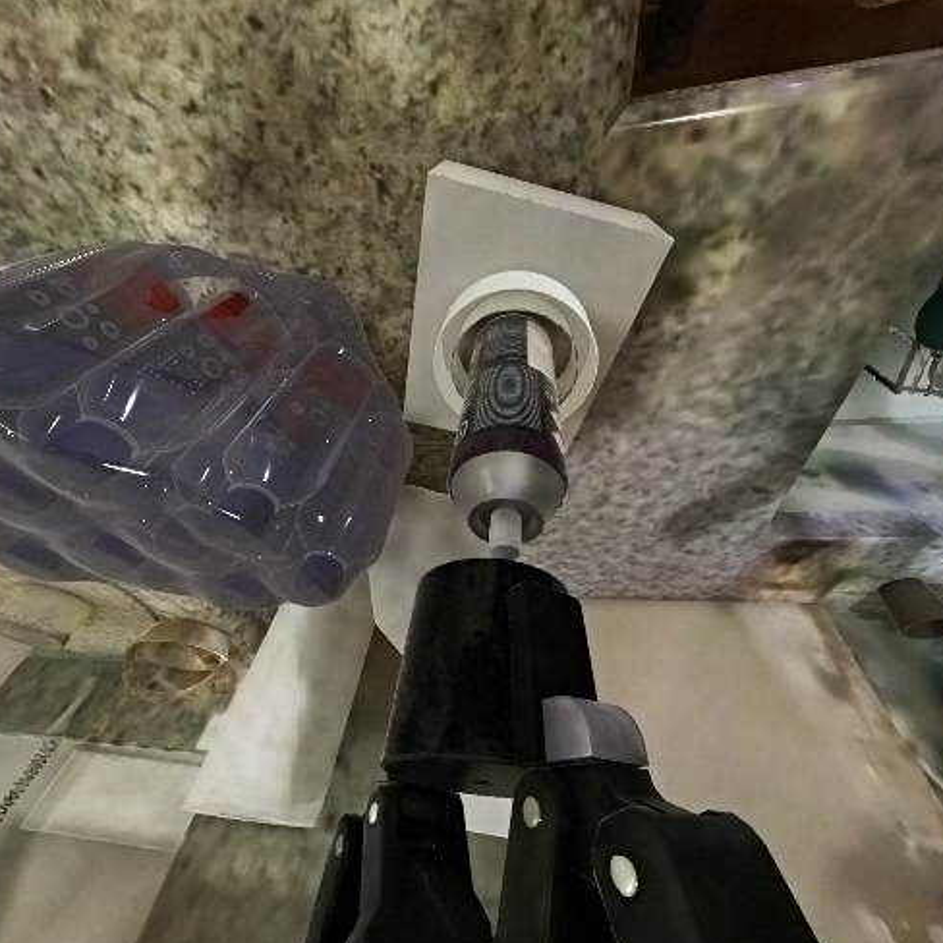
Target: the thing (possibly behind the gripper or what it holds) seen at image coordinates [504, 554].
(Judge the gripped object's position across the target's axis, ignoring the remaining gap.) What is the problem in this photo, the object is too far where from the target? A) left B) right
A

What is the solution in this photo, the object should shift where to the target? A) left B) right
B

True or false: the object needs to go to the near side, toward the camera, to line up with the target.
True

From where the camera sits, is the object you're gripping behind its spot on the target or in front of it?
Behind

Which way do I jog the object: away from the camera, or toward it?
toward
